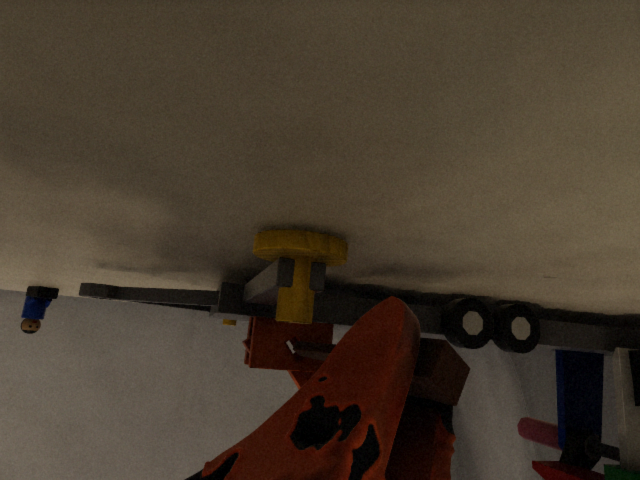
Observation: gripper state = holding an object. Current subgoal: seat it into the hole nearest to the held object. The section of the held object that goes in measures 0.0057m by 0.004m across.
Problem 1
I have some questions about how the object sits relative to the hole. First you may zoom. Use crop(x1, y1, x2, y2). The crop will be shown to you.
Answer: crop(250, 310, 350, 410)
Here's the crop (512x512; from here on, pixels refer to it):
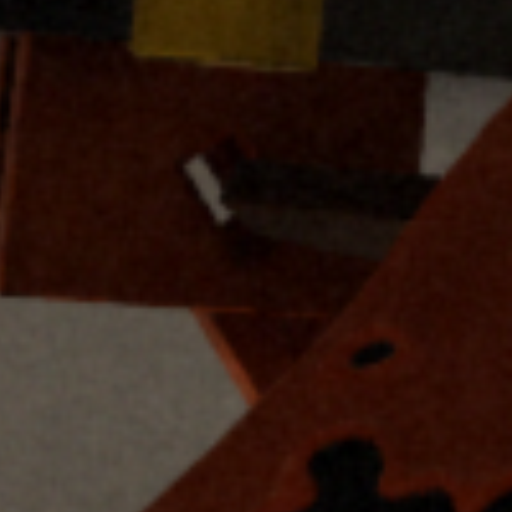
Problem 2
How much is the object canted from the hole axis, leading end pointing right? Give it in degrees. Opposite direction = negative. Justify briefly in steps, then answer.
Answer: Leading end at x=247, y=195
10 mm back along its center line: x=324, y=208
If it were straight, that would be at x=277, y=199
The difference has a component of 49.5 px right
At about 13.07 px/mm, that's 49.5 / 13.07 = 3.8 mm
Its tail end leans asin(3.8 / 10) = 22° that way, so its leading end points left
Answer: -22
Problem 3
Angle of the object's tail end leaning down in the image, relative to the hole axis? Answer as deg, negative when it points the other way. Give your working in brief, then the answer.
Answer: Leading end at x=247, y=195
10 mm back along its center line: x=324, y=208
If it were straight, that would be at x=277, y=199
The difference has a component of 9.3 px down in the image
At about 13.9 px/mm, that's 9.3 / 13.9 = 0.7 mm
Its tail end leans asin(0.7 / 10) = 4° that way, so its leading end points up in the image
Answer: 4
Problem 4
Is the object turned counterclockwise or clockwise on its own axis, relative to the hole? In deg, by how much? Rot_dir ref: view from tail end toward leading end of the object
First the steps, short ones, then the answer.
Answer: Across its leading end, its midline runs from x=234, y=217 to x=260, y=174
Matched to the hole, that would run from x=229, y=211 to x=265, y=180
So it's rolled about 20° counterclockwise
Answer: 20° counterclockwise
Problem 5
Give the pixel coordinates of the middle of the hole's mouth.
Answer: x=238, y=197
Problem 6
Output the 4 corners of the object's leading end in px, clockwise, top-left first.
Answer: x=240, y=155, x=280, y=192, x=254, y=236, x=213, y=199
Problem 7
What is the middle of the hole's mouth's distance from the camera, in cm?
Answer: 18.0 cm
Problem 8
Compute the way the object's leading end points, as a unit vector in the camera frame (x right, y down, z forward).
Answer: [-0.61, 0.10, 0.78]
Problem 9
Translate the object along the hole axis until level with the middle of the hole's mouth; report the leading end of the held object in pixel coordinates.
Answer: x=241, y=195
